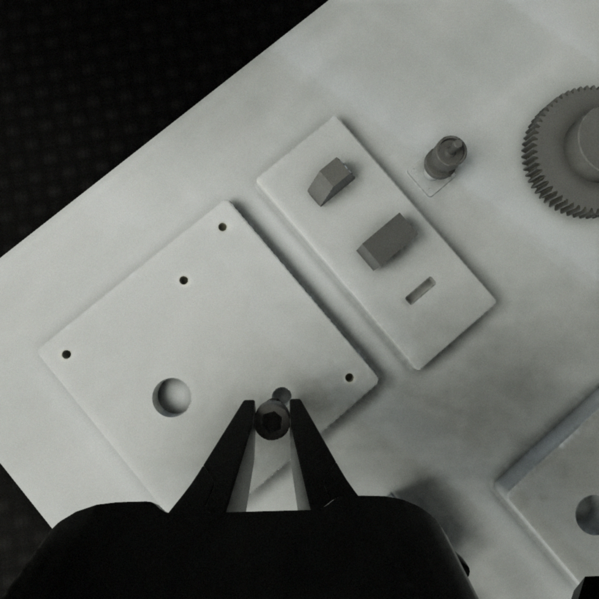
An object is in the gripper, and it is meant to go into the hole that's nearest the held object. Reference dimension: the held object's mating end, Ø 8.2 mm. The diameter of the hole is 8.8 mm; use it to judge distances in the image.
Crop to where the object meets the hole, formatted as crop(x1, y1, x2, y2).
crop(220, 360, 320, 460)
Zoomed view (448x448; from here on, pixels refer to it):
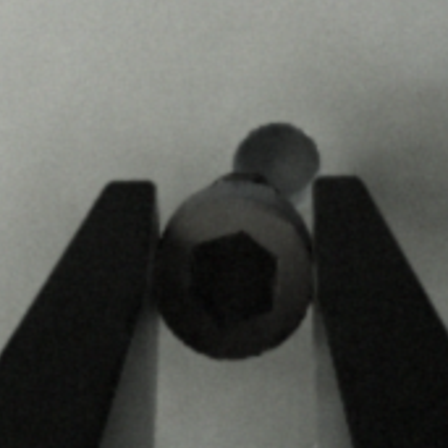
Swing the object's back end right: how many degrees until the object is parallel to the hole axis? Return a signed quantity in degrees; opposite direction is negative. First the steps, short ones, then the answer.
Leading end at x=241, y=214
20 mm back along its center line: x=236, y=258
If it were straight, that would be at x=232, y=260
The difference has a component of 3.5 px right
At about 11.97 px/mm, that's 3.5 / 11.97 = 0.3 mm
Its back end leans asin(0.3 / 20) = 1° that way, so its leading end points left
Final answer: -1
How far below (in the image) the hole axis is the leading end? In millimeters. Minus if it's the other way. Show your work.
Leading end at x=241, y=214, hole at x=277, y=168
Gap along the axis ≈ 11.0 mm
Pushed straight in, it lands at x=245, y=193
Its miss has a component of 24.7 px toward the bottom of the picture
Scale that way ≈ 10.1 px/mm
Offset = 24.7 / 10.1 = 2.4 mm
Final answer: 2.4
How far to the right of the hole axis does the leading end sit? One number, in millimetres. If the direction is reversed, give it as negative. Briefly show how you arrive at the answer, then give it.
Leading end at x=241, y=214, hole at x=277, y=168
Gap along the axis ≈ 11.0 mm
Pushed straight in, it lands at x=245, y=193
Its miss has a component of 31.8 px left
Scale that way ≈ 9.97 px/mm
Offset = 31.8 / 9.97 = 3.2 mm
Final answer: -3.2
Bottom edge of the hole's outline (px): x=277, y=213
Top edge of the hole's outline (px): x=277, y=123
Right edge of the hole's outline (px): x=322, y=168
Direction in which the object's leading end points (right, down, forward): [-0.04, 0.08, 1.00]
